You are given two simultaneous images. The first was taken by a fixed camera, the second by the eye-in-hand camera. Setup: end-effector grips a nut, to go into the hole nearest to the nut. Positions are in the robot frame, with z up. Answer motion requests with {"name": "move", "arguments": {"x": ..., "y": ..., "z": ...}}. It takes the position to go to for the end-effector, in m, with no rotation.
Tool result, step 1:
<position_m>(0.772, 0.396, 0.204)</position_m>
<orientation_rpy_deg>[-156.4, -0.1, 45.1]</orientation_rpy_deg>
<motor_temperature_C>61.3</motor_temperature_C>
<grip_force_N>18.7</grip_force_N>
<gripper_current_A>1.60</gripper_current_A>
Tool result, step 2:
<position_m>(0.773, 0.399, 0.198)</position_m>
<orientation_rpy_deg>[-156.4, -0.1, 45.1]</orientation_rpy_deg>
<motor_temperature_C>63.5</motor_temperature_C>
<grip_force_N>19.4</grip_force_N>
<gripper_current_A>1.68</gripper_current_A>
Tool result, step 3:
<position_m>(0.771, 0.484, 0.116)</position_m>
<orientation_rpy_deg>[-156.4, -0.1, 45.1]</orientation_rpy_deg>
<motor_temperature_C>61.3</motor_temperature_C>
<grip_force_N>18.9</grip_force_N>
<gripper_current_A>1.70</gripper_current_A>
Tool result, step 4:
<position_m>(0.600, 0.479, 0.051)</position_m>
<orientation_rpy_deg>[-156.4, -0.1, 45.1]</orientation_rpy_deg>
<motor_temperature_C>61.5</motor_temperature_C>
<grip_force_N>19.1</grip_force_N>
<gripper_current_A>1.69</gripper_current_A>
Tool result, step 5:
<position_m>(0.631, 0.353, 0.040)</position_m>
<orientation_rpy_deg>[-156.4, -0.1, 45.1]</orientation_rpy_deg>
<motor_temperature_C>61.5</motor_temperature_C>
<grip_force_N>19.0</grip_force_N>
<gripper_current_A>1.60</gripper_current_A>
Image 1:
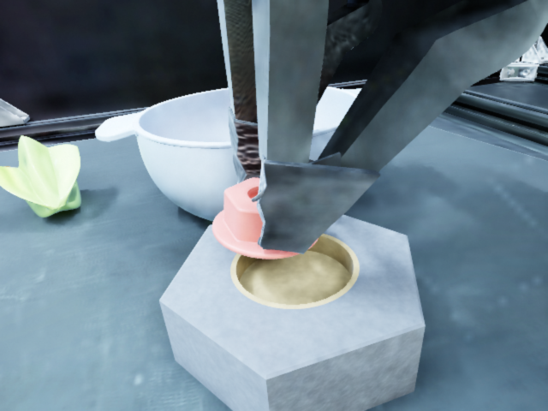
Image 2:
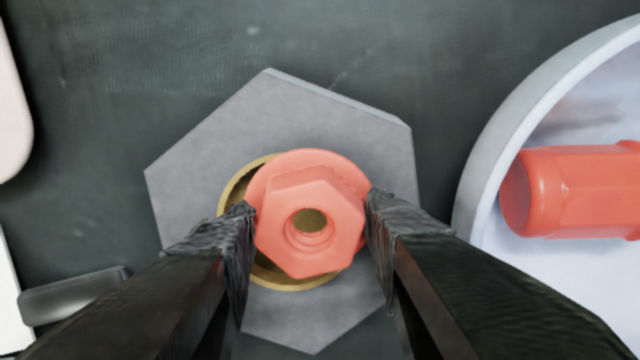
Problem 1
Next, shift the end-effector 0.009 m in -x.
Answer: {"name": "move", "arguments": {"x": 0.622, "y": 0.353, "z": 0.040}}

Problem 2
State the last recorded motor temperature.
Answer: 61.5 C

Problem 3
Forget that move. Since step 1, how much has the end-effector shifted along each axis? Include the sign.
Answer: (-0.141, -0.043, -0.164)
